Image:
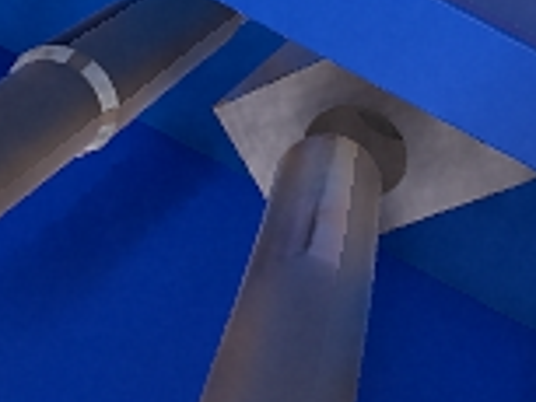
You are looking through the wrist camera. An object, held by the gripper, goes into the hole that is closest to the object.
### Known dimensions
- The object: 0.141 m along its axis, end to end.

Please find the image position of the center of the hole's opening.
(354, 153)

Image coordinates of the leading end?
(329, 176)

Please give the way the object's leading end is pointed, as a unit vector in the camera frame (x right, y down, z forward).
[0.02, -0.53, 0.85]

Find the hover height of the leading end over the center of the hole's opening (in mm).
11.5 mm

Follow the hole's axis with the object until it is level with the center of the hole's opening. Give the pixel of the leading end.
(348, 151)

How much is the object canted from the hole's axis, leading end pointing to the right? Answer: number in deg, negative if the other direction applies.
-13

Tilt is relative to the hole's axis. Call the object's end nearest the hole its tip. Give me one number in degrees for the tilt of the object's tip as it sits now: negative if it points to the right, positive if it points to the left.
+13°
